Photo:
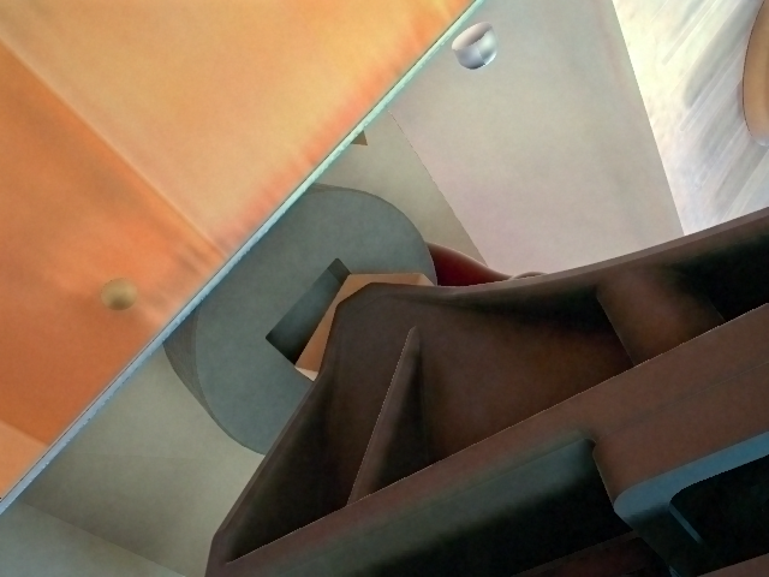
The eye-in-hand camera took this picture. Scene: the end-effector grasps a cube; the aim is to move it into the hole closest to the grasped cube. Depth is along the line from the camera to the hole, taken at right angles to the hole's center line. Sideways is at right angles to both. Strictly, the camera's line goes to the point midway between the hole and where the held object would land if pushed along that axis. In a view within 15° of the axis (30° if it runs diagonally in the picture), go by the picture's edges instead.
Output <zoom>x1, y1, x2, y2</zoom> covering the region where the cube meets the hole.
<zoom>190, 220, 430, 460</zoom>
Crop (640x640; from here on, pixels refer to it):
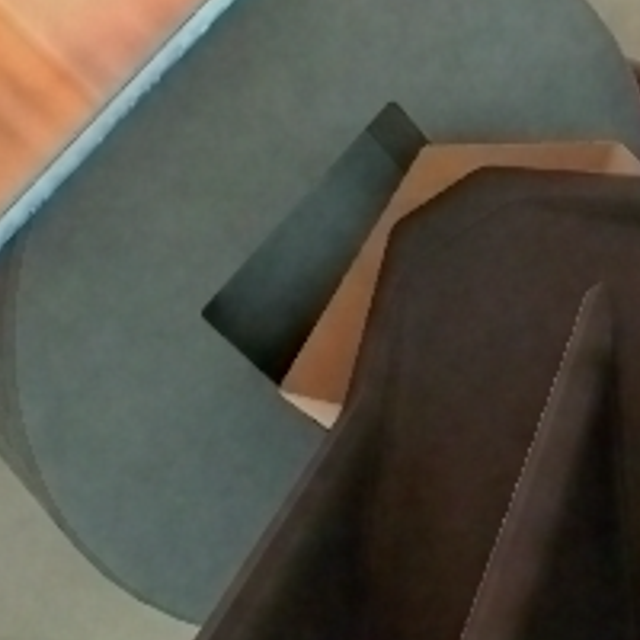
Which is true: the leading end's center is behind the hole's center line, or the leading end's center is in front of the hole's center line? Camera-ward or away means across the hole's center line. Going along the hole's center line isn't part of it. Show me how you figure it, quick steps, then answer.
Leading end at (450, 342), hole at (382, 291)
Gap along the axis ≈ 11.3 mm
Pushed straight in, it lands at (393, 310)
Its miss has a component of 19.1 px away from the viewer
Scale that way ≈ 7.44 px/mm
Offset = 19.1 / 7.44 = 2.6 mm
Final answer: behind
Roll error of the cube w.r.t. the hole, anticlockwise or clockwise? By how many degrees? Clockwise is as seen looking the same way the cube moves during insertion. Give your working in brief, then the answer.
Across its leading end, its midline runs from (380, 467) to (514, 225)
Matched to the hole, that would run from (372, 460) to (522, 233)
So it's rolled about 5° anticlockwise
Final answer: anticlockwise, 5°
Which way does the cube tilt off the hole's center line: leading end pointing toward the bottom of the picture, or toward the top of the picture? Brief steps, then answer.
Leading end at (450, 342)
10 mm back along its center line: (510, 351)
If it were straight, that would be at (505, 374)
The difference has a component of 22.0 px toward the top of the picture
At about 10.27 px/mm, that's 22.0 / 10.27 = 2.1 mm
Its rear end leans asin(2.1 / 10) = 12° that way, so its leading end points toward the bottom of the picture
Final answer: down
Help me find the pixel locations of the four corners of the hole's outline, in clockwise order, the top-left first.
(392, 97), (540, 272), (372, 473), (198, 313)
